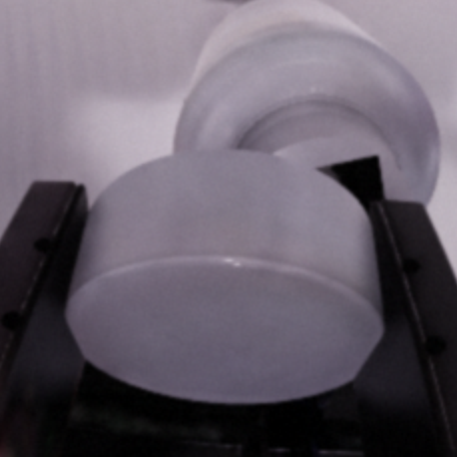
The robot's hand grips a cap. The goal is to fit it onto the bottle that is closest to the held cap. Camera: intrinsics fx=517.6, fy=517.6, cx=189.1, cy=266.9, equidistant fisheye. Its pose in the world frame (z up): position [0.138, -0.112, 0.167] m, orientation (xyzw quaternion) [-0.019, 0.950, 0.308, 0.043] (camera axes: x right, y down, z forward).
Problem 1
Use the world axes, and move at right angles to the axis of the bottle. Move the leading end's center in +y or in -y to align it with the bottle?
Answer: +y
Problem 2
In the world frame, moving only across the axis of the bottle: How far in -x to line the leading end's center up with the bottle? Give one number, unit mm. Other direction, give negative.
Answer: 15.5
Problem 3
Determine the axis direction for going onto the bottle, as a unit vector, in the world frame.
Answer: [0.00, 0.00, -1.00]
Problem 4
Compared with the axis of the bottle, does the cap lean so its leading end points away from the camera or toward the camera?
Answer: Toward
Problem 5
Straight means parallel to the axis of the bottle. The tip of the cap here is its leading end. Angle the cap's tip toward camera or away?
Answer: away
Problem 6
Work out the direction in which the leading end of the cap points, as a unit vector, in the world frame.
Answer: [0.00, -0.35, -0.94]
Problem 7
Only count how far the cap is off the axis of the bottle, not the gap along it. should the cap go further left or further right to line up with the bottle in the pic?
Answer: further right
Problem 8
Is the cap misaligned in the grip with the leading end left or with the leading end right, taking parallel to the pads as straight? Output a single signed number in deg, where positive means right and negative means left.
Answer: 1
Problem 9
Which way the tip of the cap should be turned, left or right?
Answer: It should be turned to the left.
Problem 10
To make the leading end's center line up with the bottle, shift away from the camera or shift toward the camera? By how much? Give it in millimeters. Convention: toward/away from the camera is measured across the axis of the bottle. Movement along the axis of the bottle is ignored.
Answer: Away, 5.8 mm
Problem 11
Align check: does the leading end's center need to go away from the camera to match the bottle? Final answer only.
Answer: Yes
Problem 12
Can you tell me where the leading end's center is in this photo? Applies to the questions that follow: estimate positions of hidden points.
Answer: (228, 255)
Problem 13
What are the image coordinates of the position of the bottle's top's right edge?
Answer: (416, 217)
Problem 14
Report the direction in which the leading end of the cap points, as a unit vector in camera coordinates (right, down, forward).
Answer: [0.09, -0.83, 0.55]
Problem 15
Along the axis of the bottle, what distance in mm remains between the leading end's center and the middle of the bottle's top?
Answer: 14.5 mm
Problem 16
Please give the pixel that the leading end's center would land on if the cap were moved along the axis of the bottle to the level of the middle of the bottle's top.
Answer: (231, 203)
